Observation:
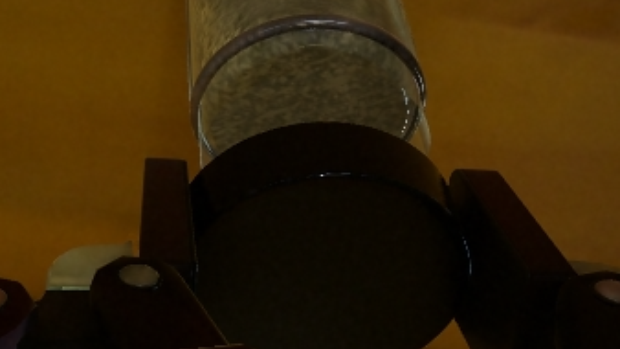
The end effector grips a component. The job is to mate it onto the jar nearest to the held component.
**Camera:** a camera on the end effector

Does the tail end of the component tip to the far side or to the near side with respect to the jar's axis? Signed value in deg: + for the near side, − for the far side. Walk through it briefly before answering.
Leading end at [311, 231]
10 mm back along its center line: [320, 276]
If it were straight, that would be at [318, 282]
The difference has a component of 5.1 px to the near side
At about 3.97 px/mm, that's 5.1 / 3.97 = 1.3 mm
Its tail end leans asin(1.3 / 10) = 7° that way, so its leading end points to the far side
Answer: 7
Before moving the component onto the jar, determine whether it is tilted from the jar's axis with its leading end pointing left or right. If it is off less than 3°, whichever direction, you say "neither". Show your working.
Leading end at [311, 231]
10 mm back along its center line: [320, 276]
If it were straight, that would be at [318, 282]
The difference has a component of 2.6 px right
At about 6.63 px/mm, that's 2.6 / 6.63 = 0.4 mm
Its tail end leans asin(0.4 / 10) = 2° that way, so its leading end points left
Answer: neither
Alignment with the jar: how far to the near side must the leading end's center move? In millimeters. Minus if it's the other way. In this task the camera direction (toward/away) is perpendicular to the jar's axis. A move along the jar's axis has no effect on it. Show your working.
Leading end at [311, 231], jar at [314, 155]
Gap along the axis ≈ 19.6 mm
Pushed straight on, it lands at [298, 143]
Its miss has a component of 14.0 px to the near side
Scale that way ≈ 3.94 px/mm
Offset = 14.0 / 3.94 = 3.6 mm
Answer: -3.6
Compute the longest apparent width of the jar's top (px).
231
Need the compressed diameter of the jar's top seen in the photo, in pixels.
155
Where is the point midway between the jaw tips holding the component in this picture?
[309, 210]
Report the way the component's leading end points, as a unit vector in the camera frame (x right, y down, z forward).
[0.02, -0.58, 0.82]
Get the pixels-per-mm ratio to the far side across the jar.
3.9
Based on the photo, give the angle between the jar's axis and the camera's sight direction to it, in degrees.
47
